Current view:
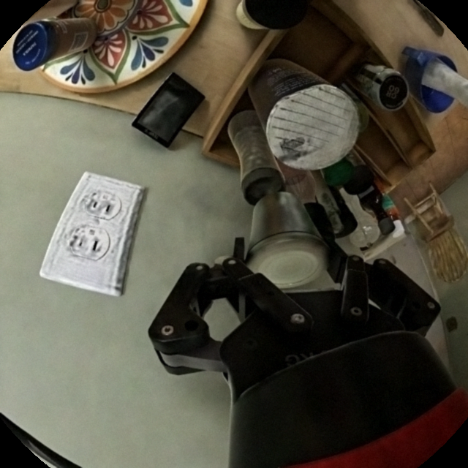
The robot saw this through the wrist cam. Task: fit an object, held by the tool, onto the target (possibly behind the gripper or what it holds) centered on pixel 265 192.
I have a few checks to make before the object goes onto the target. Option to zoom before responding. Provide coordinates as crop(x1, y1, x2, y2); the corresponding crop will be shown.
crop(170, 150, 330, 310)
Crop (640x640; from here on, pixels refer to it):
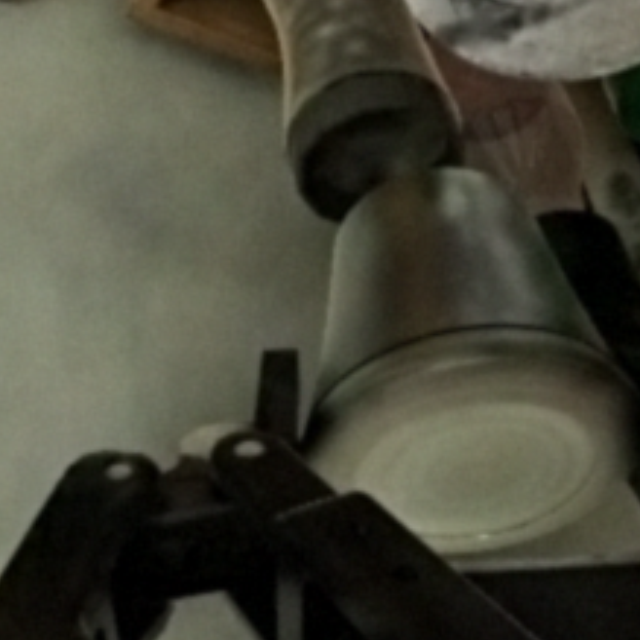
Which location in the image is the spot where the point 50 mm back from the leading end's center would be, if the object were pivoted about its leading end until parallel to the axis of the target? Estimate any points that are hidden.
(481, 447)
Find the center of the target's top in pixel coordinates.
(381, 171)
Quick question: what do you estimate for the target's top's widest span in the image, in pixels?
170 px
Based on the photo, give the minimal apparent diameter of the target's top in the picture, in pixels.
118 px
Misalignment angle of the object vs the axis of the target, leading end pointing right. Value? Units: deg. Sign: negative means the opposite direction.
+2
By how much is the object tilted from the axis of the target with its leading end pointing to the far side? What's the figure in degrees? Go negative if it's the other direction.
+10
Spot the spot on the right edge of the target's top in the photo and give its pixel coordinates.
(465, 152)
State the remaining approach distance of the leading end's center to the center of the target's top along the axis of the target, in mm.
28.7 mm
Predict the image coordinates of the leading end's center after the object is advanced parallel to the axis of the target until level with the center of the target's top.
(414, 164)
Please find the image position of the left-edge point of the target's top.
(297, 191)
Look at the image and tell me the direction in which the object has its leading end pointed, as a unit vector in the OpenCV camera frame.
[0.03, -0.74, 0.68]
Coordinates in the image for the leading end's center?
(437, 251)
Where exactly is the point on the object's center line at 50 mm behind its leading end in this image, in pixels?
(468, 428)
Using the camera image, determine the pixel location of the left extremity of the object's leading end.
(336, 271)
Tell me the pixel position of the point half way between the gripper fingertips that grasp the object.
(451, 380)
